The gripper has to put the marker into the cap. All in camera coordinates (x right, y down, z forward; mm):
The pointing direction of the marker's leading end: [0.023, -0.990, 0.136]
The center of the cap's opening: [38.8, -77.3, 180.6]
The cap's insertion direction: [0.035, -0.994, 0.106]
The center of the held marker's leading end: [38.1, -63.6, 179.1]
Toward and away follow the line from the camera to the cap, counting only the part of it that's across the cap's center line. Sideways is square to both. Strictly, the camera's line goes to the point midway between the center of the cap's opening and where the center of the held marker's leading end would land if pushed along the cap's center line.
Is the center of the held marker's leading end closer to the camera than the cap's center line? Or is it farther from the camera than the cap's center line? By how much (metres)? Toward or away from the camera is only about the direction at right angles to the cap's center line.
closer, 0.0002 m

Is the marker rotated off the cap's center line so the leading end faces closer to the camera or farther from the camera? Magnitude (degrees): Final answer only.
farther, 1.5 degrees

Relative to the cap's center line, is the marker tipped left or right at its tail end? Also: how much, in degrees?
right, 1.0 degrees
